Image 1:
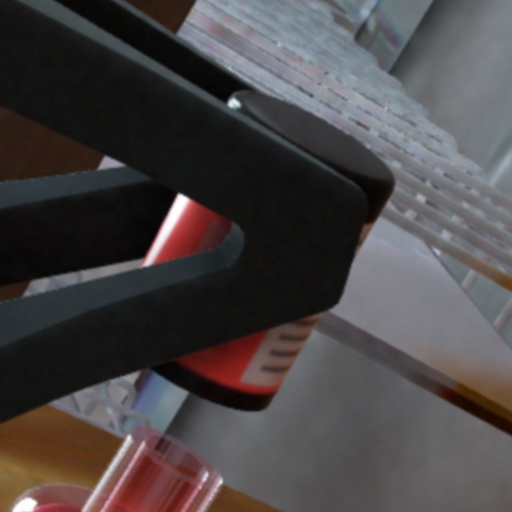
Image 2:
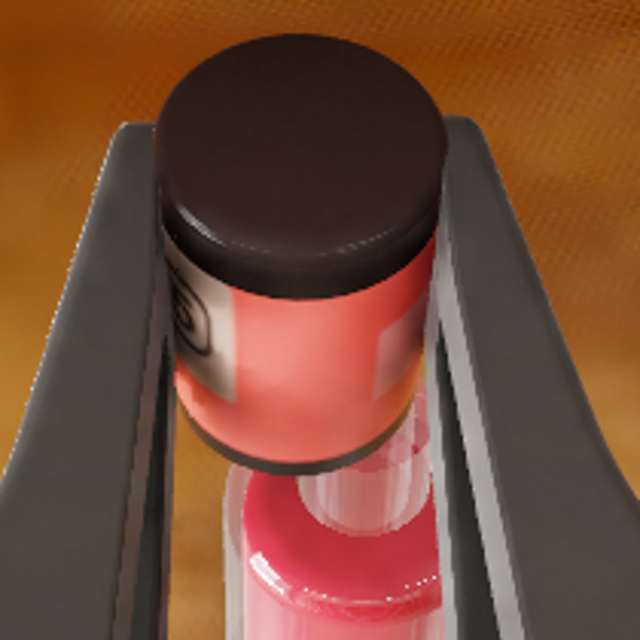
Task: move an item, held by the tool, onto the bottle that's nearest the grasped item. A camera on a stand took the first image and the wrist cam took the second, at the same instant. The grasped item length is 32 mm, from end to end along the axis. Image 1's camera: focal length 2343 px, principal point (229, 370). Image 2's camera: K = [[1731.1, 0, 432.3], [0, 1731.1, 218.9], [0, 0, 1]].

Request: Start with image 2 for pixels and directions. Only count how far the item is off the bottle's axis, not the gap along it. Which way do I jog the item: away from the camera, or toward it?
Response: away
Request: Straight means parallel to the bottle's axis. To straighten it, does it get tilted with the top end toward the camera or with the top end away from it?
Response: Top away
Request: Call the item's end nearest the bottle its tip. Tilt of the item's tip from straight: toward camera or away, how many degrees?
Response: Away, 3.6°
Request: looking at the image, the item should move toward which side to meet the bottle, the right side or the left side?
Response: the right side
